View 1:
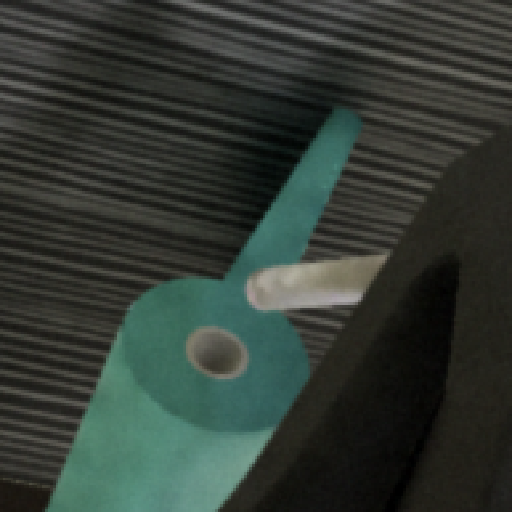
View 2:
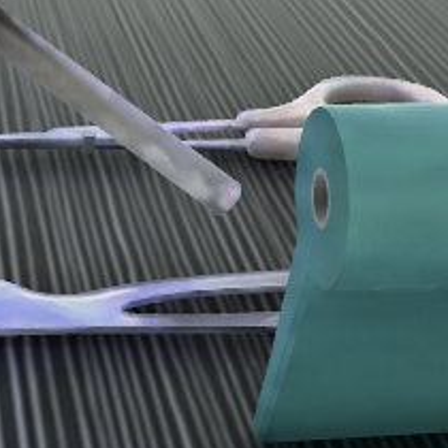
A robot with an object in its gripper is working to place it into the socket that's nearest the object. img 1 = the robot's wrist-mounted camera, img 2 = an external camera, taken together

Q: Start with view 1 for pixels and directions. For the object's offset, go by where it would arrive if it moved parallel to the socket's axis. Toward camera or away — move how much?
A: 1.6 mm toward the camera.

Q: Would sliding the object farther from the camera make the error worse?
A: Yes

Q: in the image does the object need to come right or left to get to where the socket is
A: left

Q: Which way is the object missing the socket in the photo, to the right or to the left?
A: It's missing it to the right.

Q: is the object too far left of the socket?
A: no

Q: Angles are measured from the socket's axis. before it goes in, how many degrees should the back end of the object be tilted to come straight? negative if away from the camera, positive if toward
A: -31°

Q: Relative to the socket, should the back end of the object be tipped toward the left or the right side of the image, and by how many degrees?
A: Toward the left side, 21 degrees

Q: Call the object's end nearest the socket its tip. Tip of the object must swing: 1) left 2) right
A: 2
